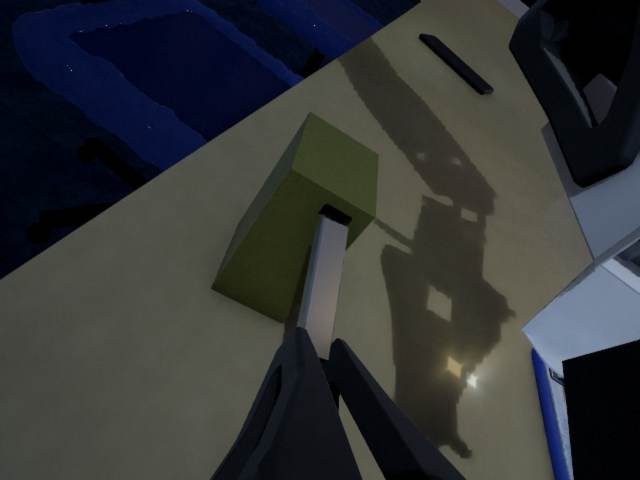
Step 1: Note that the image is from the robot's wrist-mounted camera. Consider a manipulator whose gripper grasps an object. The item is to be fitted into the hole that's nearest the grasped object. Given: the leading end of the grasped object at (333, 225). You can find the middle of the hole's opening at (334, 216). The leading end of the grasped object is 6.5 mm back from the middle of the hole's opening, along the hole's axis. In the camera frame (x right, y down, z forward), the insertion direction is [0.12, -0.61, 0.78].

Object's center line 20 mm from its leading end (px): (325, 270)
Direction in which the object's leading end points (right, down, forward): [0.15, -0.84, 0.52]
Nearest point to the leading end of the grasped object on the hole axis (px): (333, 226)
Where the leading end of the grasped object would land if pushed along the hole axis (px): (334, 216)
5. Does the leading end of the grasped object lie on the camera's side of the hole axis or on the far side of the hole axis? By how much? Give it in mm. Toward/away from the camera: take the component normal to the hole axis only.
0.3 mm to the camera's side
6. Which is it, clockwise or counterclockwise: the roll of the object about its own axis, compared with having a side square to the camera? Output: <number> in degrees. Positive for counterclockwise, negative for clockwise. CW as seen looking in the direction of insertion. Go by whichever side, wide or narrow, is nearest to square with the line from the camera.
-23
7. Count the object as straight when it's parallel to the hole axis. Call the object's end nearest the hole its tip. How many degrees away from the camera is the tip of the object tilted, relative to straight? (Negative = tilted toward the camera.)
-20°
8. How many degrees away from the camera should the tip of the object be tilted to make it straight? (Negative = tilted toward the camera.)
20°
